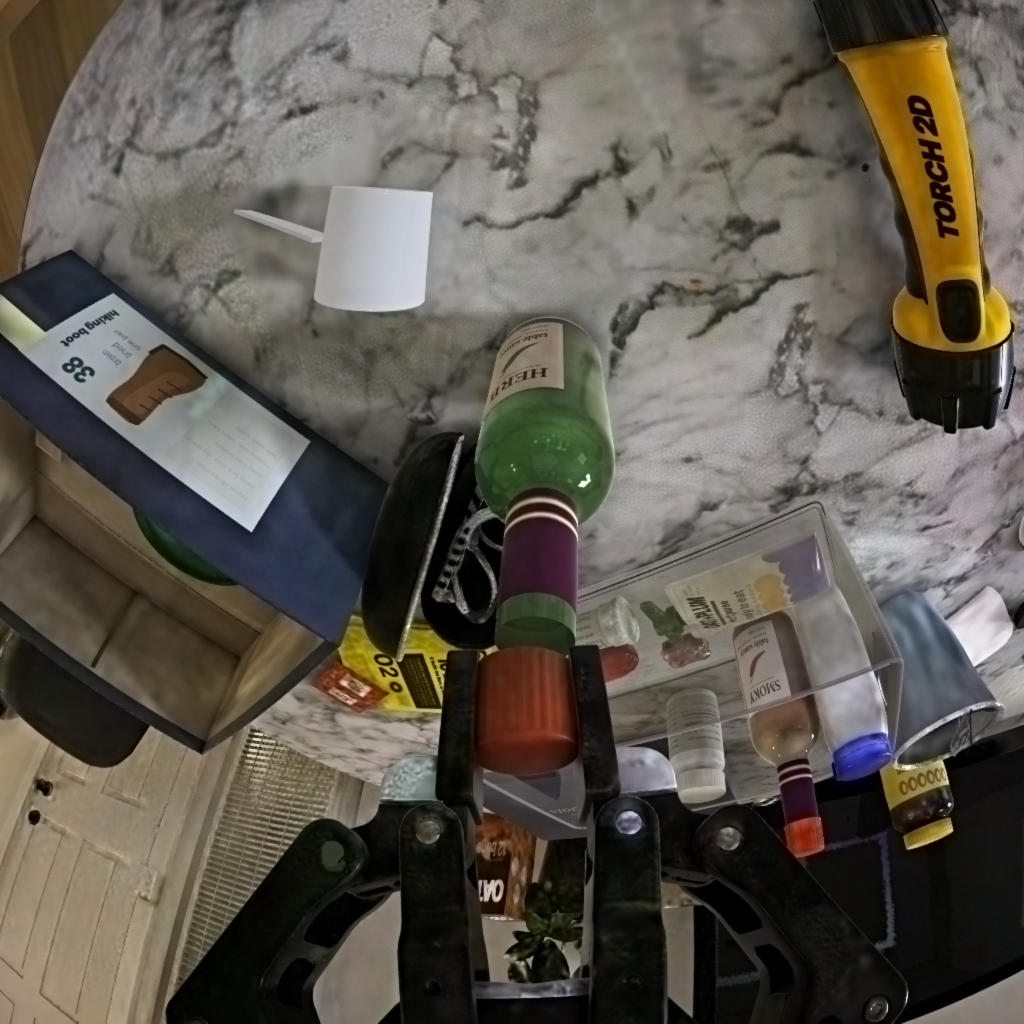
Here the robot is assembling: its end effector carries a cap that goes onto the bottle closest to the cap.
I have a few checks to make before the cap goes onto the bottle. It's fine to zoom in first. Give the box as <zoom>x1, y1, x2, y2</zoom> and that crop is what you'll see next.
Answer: <zoom>420, 560, 670, 810</zoom>
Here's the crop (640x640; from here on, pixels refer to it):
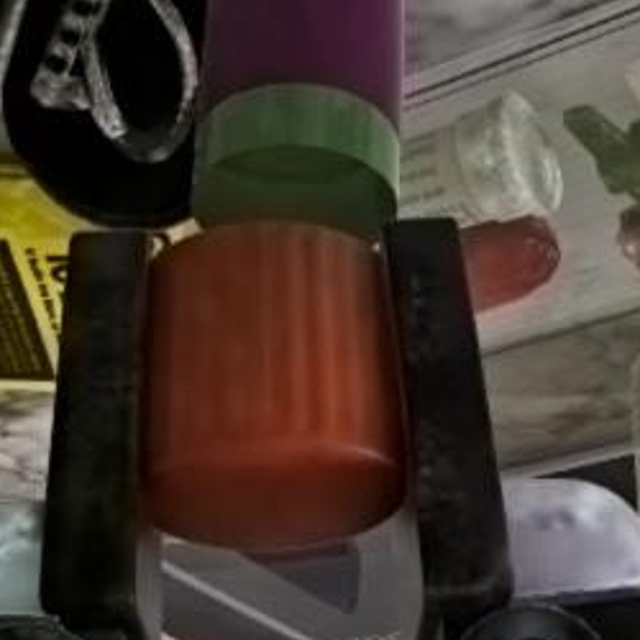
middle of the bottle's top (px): (293, 209)
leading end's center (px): (264, 292)
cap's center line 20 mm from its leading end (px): (271, 487)
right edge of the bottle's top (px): (398, 215)
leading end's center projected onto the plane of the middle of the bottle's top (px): (272, 199)
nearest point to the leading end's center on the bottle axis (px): (287, 301)
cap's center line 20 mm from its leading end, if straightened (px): (249, 487)

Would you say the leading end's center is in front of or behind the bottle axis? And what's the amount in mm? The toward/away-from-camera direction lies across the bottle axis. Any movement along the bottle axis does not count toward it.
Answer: in front, 1 mm

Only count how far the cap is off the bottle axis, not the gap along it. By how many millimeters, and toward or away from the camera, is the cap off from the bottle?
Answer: 1 mm toward the camera.

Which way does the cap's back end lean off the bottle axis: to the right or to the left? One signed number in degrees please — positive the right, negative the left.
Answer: 5

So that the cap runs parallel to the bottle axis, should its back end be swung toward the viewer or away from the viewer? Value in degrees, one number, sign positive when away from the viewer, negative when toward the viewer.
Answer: 1
